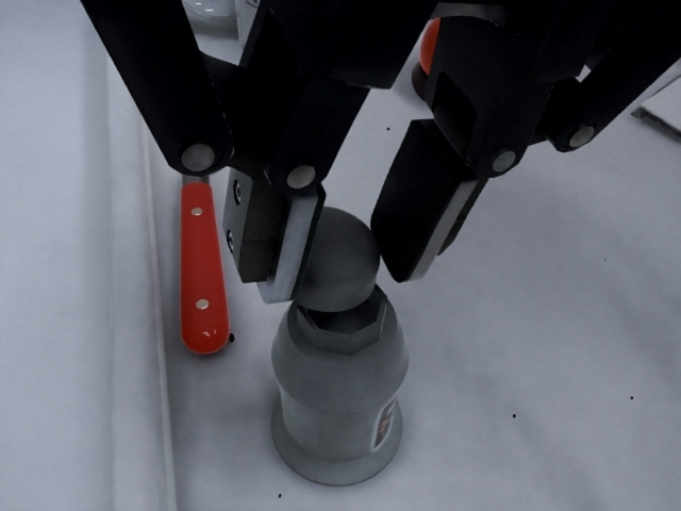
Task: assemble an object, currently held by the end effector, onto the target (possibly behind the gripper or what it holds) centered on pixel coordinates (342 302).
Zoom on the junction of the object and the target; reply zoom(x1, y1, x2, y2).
zoom(200, 170, 400, 370)
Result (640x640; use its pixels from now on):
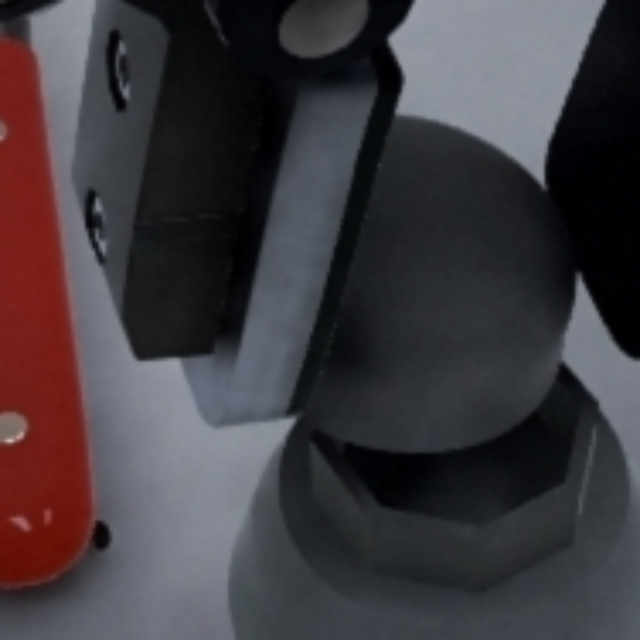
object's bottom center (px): [389, 304]
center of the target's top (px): [456, 421]
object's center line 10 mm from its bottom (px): [416, 223]
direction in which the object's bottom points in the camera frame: [-0.24, 0.65, 0.73]
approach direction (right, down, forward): [-0.03, 0.67, 0.74]
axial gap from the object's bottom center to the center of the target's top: 6.1 mm
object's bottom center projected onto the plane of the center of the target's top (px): [388, 351]
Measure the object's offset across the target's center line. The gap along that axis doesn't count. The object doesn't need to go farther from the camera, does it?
No, it doesn't.
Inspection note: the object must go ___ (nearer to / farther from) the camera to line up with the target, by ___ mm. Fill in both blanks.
Nearer to, 7.2 mm
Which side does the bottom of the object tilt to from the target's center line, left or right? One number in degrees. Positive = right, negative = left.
-12.2
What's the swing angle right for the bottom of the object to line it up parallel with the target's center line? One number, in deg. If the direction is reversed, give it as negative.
+12.2
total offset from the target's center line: 9.2 mm
